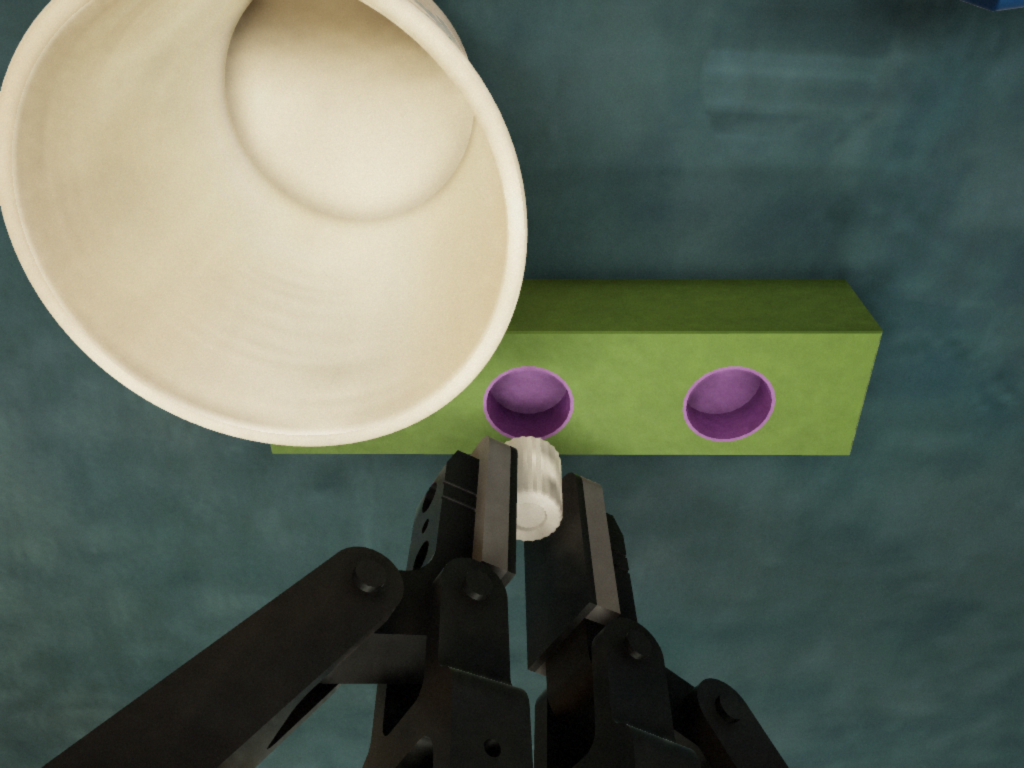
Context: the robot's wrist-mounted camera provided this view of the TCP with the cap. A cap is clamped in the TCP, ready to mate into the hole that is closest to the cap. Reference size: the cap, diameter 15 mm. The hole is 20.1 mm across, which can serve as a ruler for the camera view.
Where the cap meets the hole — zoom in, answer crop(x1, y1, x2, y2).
crop(420, 320, 700, 600)
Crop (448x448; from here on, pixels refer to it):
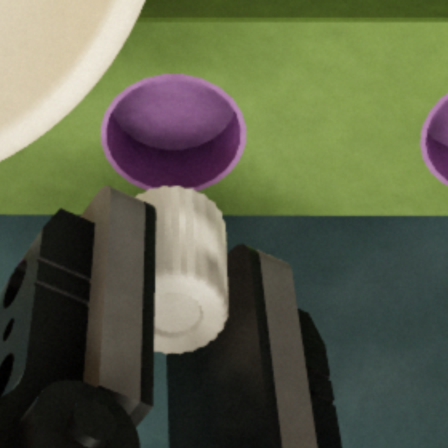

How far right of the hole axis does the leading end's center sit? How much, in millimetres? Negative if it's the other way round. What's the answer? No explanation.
0

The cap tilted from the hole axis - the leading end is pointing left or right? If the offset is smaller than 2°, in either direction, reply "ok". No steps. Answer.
ok

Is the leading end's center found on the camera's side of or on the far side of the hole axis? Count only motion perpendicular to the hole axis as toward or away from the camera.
Far side

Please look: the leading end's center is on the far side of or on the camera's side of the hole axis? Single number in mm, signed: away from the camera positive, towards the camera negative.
2

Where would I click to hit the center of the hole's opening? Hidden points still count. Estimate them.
(173,135)

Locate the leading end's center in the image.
(170,227)

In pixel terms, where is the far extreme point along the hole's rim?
(173,190)

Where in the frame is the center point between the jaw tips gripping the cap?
(161,304)

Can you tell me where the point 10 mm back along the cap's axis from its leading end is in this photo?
(172,275)

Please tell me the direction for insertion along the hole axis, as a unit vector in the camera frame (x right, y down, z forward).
[0.02, -0.54, 0.84]

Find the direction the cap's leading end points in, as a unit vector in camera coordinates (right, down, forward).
[0.00, -0.55, 0.84]

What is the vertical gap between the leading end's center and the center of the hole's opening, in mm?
19

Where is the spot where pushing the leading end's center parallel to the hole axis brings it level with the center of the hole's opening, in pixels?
(171,147)
